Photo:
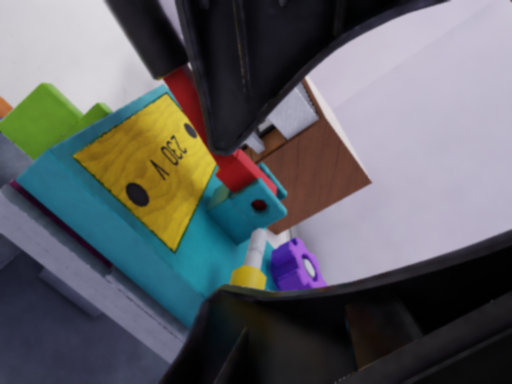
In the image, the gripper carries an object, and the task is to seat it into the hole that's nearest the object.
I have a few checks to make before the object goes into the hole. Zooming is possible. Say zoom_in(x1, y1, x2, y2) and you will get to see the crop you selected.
zoom_in(210, 170, 320, 280)
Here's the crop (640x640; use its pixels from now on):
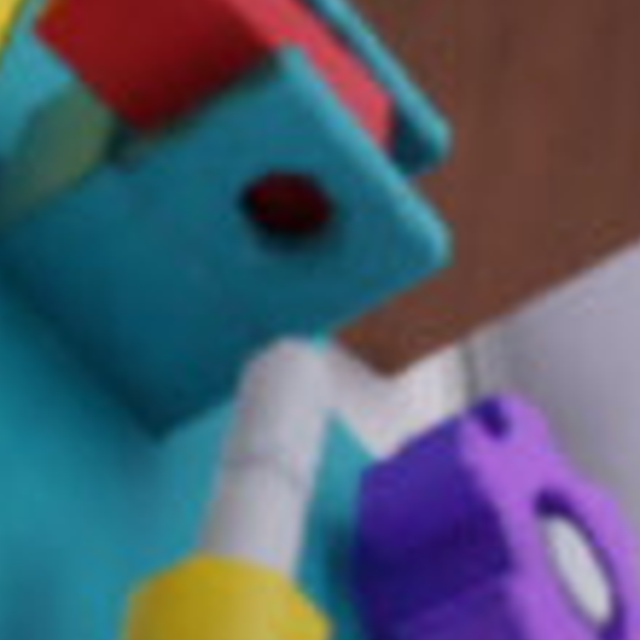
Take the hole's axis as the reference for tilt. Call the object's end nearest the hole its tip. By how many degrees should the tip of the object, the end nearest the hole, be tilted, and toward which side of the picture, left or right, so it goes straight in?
3° to the left
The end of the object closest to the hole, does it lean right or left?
It leans right.
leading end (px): (293, 359)
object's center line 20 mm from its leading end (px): (258, 504)
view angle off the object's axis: 38 degrees
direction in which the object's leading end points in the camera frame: [0.16, -0.50, 0.85]
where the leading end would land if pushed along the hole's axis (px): (310, 244)
